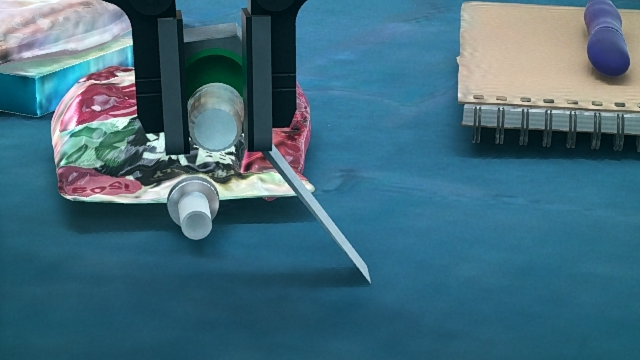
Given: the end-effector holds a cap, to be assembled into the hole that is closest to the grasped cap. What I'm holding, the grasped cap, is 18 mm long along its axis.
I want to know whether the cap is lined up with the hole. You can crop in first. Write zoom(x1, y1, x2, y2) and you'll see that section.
zoom(110, 0, 280, 170)
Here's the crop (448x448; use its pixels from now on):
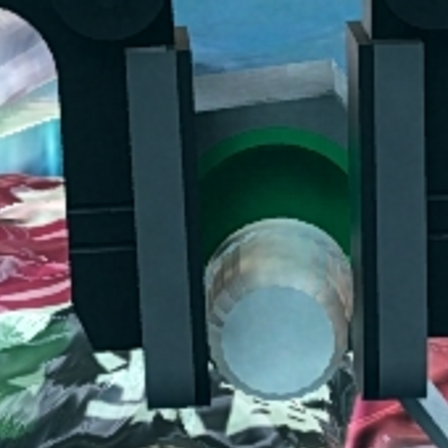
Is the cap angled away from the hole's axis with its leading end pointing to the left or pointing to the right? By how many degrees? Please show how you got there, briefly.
Leading end at (277, 288)
10 mm back along its center line: (277, 317)
If it were straight, that would be at (278, 315)
The difference has a component of 1.2 px to the left
At about 9.62 px/mm, that's 1.2 / 9.62 = 0.1 mm
Its back end leans asin(0.1 / 10) = 1° that way, so its leading end points to the right
Answer: 1 degree right
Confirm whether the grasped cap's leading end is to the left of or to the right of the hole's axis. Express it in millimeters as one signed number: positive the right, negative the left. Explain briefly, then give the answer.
Leading end at (277, 288), hole at (274, 232)
Gap along the axis ≈ 7.1 mm
Pushed straight in, it lands at (277, 270)
Its miss has a component of 2.5 px to the right
Scale that way ≈ 9.31 px/mm
Offset = 2.5 / 9.31 = 0.3 mm
Answer: 0.3
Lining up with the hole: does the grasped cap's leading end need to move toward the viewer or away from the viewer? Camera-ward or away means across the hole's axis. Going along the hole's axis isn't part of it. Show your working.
Leading end at (277, 288), hole at (274, 232)
Gap along the axis ≈ 7.1 mm
Pushed straight in, it lands at (277, 270)
Its miss has a component of 38.0 px away from the viewer
Scale that way ≈ 8.97 px/mm
Offset = 38.0 / 8.97 = 4.2 mm
Answer: Toward
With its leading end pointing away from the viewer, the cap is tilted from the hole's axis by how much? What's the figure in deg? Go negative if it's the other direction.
-1
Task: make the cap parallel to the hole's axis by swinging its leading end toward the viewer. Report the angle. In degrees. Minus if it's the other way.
-1
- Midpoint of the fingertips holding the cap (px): (281, 318)
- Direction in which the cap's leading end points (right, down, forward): [-0.05, -0.34, 0.94]
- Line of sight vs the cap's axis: 17 degrees
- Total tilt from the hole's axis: 1 degree
